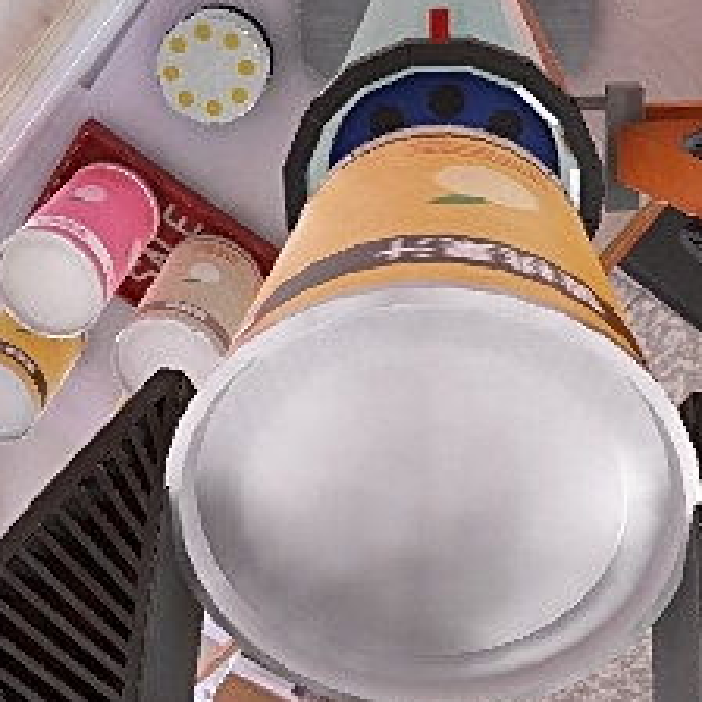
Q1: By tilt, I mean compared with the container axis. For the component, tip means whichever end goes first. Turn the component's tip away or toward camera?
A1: toward
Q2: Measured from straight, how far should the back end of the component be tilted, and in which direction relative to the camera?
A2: 7°, away from the camera
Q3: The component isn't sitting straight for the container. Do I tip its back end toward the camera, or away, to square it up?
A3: Away
